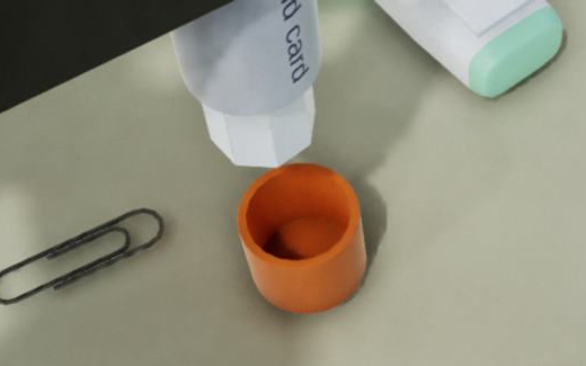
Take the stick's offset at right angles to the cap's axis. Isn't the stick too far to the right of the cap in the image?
No
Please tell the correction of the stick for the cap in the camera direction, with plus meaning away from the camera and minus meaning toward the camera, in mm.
-2 mm
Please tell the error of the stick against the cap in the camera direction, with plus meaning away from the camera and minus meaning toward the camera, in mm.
+2 mm
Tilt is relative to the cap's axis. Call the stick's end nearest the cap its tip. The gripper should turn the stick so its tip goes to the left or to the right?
So the tip goes to the right.
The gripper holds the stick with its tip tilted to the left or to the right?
The tip is tilted to the left.
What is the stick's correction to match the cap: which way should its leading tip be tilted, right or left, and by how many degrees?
Right, 2 degrees
